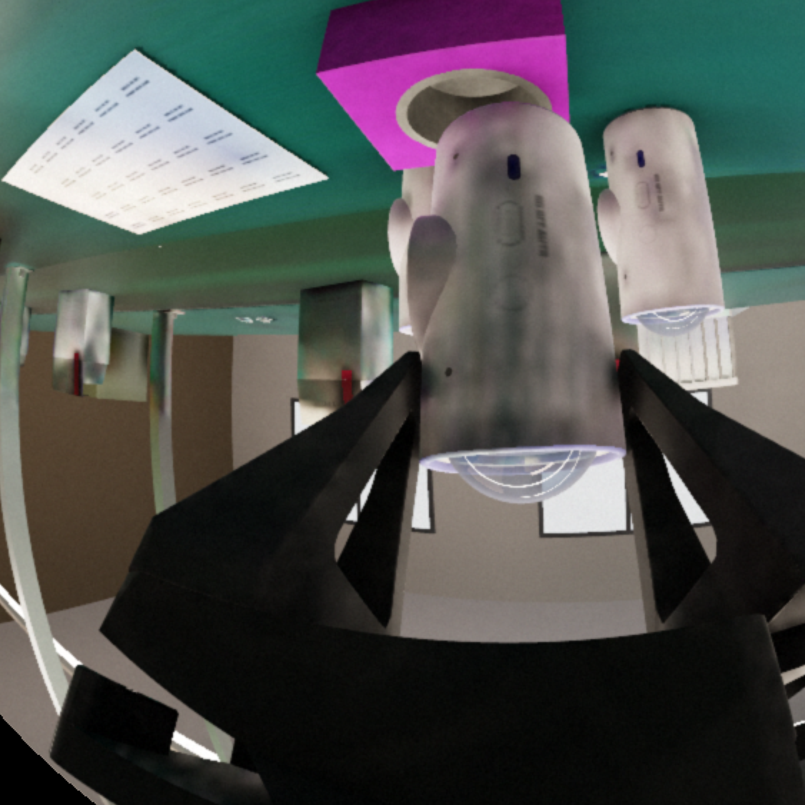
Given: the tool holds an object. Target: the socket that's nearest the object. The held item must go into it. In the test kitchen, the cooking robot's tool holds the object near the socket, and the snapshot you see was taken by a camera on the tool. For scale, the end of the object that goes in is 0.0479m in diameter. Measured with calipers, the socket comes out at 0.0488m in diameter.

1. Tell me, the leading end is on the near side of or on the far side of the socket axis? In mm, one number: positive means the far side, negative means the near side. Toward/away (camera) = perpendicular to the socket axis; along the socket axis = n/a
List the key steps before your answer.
Leading end at (509, 155), socket at (473, 117)
Gap along the axis ≈ 20.8 mm
Pushed straight in, it lands at (507, 103)
Its miss has a component of 12.8 px to the near side
Scale that way ≈ 1.54 px/mm
Offset = 12.8 / 1.54 = 8.3 mm
Answer: -8.3

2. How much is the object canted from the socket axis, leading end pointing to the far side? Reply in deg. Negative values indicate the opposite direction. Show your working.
If it were straight, the object would be seen about 62° from end-on
It's seen about 46° from end-on
Its back end leans 62 - 46 = 16° to the near side, so its leading end points to the far side
Answer: 16

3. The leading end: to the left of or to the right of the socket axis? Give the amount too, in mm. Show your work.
Leading end at (509, 155), socket at (473, 117)
Gap along the axis ≈ 20.8 mm
Pushed straight in, it lands at (507, 103)
Its miss has a component of 33.5 px right
Scale that way ≈ 2.82 px/mm
Offset = 33.5 / 2.82 = 11.9 mm
Answer: 11.9 mm right

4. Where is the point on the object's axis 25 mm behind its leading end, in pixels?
(511, 216)

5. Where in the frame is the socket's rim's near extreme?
(471, 76)

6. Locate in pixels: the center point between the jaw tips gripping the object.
(520, 371)

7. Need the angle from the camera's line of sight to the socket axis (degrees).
57

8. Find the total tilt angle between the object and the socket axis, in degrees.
16
